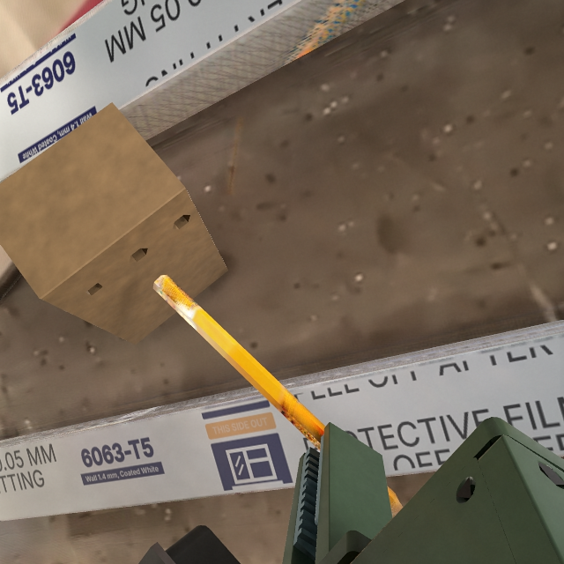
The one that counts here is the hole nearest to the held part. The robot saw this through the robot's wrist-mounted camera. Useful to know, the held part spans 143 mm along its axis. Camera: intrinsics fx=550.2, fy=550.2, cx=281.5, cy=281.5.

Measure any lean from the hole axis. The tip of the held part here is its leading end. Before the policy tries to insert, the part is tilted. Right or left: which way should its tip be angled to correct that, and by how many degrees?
Right, 7 degrees
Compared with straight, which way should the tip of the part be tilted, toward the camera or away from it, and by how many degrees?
Toward the camera, 3°
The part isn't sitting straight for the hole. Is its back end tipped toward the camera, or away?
Toward
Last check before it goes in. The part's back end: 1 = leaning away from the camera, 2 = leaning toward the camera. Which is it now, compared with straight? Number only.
2
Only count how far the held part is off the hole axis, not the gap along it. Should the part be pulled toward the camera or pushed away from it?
pulled
